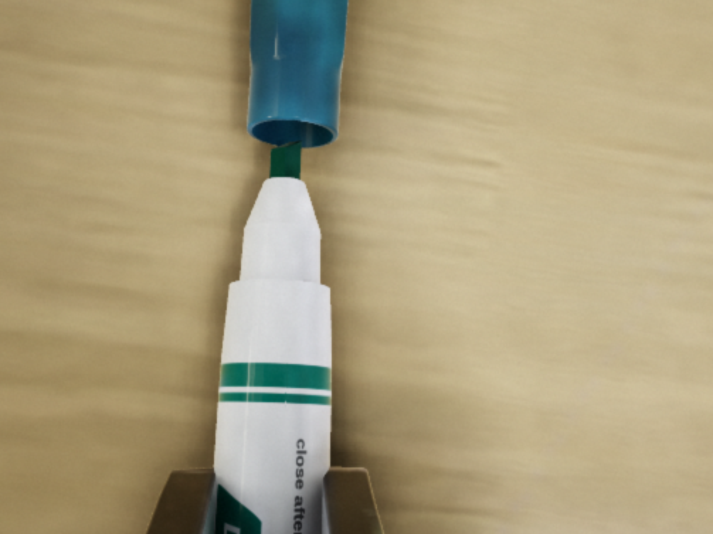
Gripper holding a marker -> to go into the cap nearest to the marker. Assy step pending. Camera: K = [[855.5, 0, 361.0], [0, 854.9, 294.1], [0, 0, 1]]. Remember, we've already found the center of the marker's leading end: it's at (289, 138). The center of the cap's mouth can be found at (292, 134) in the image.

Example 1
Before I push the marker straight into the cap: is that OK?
Yes. It's lined up and straight, so slide it straight in.
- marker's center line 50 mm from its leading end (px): (276, 452)
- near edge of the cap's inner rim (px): (293, 120)
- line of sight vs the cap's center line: 70.8 degrees
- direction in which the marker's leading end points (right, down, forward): [0.03, -0.99, 0.15]
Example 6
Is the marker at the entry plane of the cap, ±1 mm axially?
yes
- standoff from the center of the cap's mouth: 0.2 mm
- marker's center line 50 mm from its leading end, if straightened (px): (272, 452)
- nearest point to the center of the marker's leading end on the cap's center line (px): (292, 135)
